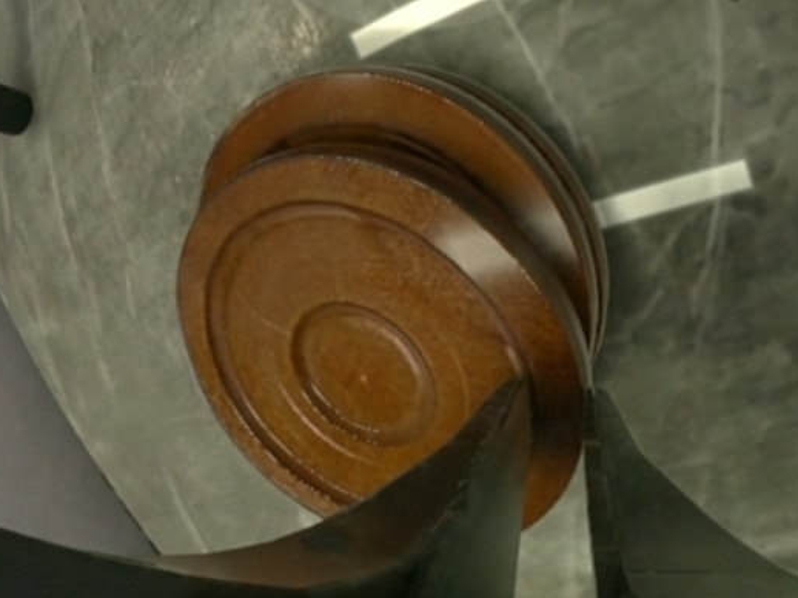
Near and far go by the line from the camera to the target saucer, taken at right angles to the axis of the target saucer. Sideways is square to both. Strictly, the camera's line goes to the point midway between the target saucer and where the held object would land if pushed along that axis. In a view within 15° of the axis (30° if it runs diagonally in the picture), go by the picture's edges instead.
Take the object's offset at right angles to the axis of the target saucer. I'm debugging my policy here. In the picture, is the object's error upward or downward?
Downward
